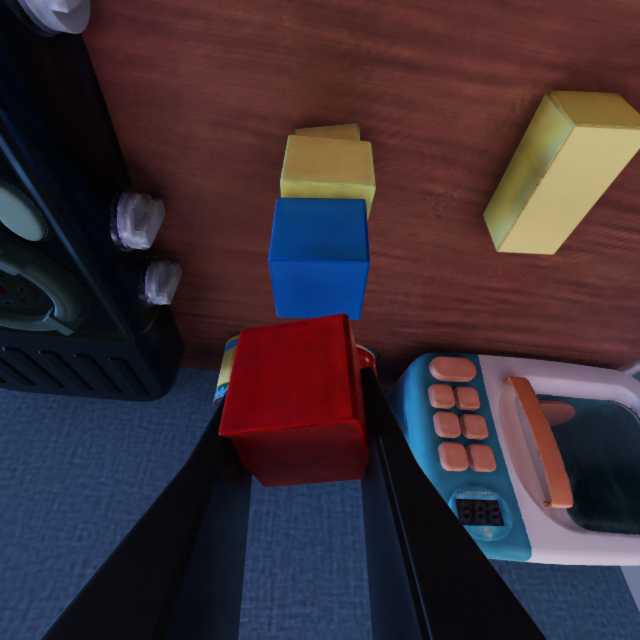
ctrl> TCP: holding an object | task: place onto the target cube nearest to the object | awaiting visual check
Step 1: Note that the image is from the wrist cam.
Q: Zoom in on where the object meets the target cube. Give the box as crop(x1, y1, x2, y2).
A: crop(140, 140, 490, 490)
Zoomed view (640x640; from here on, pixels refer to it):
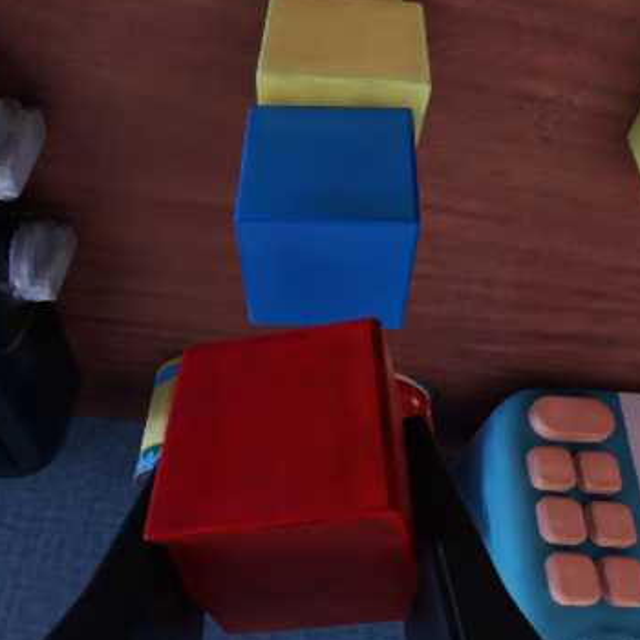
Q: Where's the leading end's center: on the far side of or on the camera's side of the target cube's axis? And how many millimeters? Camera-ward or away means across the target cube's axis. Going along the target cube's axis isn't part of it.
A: 3.2 mm to the far side
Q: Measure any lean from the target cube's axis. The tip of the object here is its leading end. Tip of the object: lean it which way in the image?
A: Right
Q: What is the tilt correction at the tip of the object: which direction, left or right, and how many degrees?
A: Right, 2°
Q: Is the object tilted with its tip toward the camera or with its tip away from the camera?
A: It's tilted 10° with its tip away from the camera.
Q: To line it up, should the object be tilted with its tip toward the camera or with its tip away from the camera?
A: Tilt it 10° with its tip toward the camera.
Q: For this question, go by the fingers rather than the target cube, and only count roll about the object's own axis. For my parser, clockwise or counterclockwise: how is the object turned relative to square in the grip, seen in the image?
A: counterclockwise
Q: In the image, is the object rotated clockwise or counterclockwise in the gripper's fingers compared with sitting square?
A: counterclockwise
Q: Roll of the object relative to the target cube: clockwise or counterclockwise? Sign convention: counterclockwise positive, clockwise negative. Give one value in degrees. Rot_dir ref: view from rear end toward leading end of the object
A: 13
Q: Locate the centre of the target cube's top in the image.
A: (326, 280)
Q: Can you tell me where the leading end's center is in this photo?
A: (303, 395)
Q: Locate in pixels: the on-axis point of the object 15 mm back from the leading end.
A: (300, 480)
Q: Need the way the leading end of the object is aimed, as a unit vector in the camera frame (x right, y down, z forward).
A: [0.00, -0.71, 0.71]
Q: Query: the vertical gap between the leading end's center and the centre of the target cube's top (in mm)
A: 20.7
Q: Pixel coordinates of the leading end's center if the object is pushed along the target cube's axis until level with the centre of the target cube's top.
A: (310, 291)
